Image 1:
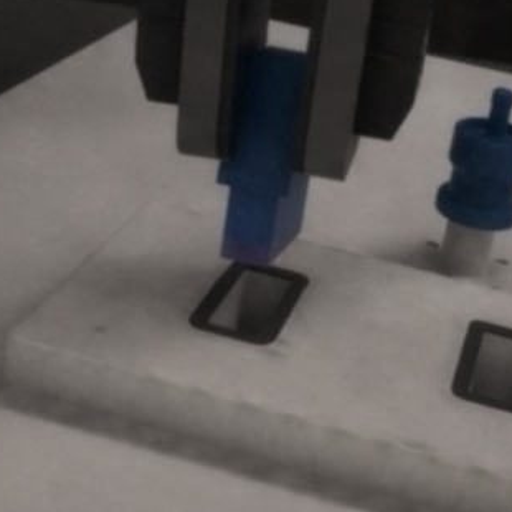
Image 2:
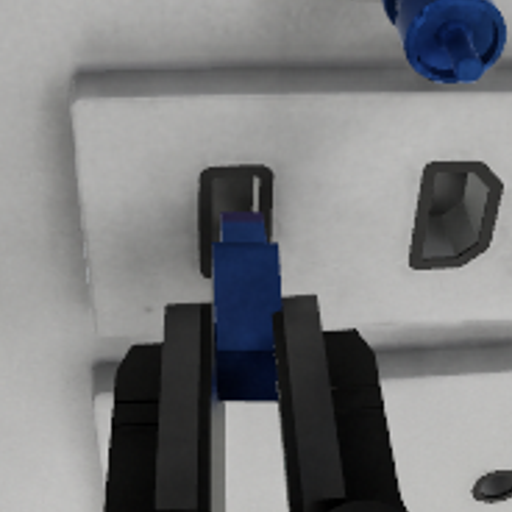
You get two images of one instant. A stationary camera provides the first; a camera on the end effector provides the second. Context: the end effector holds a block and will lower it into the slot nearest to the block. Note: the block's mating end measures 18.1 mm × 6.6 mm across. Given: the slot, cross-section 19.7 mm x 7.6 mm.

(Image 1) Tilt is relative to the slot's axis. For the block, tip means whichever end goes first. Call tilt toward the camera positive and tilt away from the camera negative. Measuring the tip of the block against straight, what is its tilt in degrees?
+5.9°

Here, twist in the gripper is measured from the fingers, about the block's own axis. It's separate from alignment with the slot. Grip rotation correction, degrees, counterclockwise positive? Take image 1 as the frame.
+5.7°
